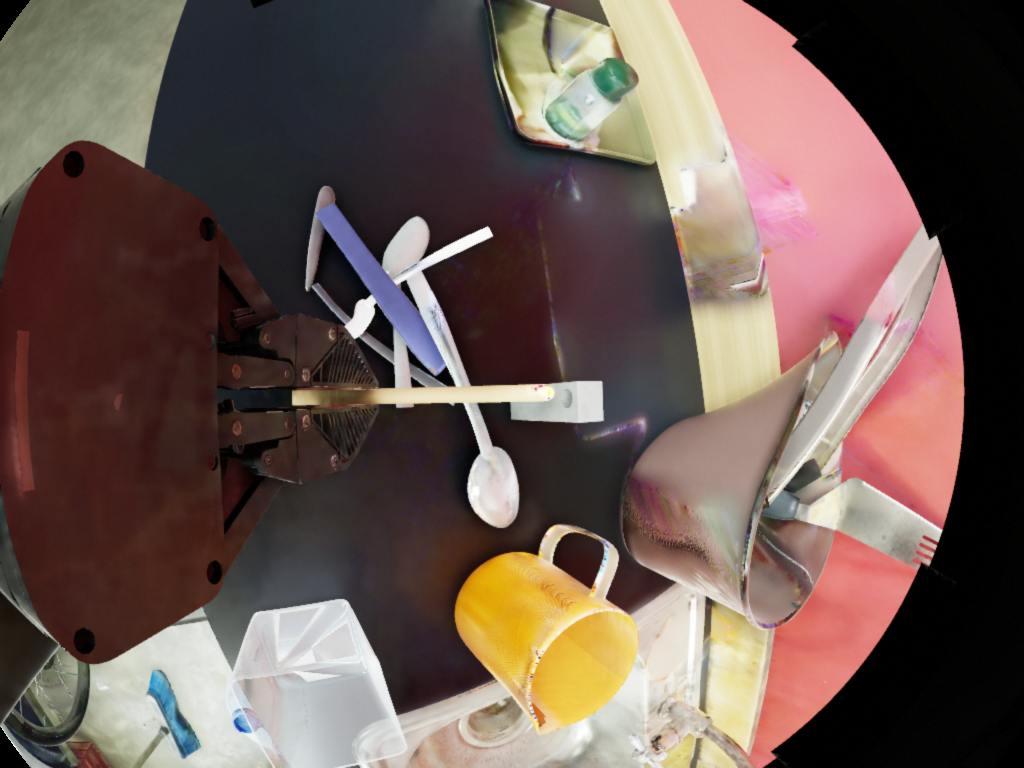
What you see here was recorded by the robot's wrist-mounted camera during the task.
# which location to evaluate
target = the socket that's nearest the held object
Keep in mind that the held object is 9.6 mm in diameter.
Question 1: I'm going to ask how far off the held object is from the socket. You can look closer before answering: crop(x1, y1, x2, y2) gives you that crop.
crop(490, 340, 590, 440)
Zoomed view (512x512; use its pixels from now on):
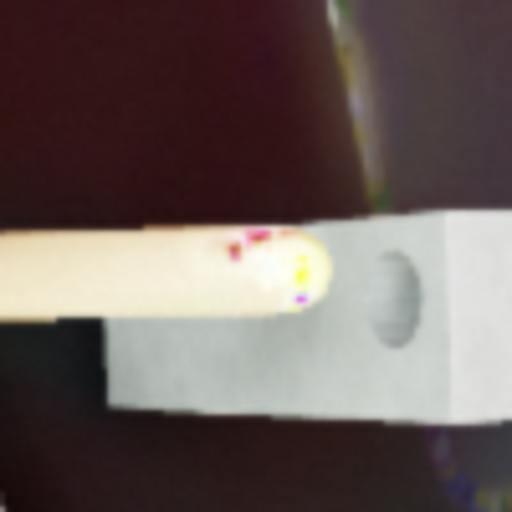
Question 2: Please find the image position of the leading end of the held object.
(325, 268)
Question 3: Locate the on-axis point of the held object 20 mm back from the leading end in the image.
(159, 273)
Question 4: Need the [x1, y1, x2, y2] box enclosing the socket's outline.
[365, 249, 423, 348]
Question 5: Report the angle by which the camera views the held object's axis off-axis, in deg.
60.2
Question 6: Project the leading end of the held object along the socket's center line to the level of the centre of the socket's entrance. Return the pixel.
(360, 268)
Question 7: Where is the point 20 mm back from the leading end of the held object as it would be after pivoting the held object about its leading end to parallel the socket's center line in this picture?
(164, 272)
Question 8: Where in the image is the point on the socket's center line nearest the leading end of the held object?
(358, 300)
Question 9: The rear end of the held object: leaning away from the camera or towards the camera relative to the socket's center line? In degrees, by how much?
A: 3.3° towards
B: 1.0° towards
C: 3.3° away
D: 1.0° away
C
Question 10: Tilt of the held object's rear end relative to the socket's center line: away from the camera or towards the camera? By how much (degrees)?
3.3° away
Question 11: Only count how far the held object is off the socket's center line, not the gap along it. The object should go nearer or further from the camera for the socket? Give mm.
Nearer, 6.3 mm.
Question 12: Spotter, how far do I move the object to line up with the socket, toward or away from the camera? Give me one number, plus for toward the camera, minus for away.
+6.3 mm
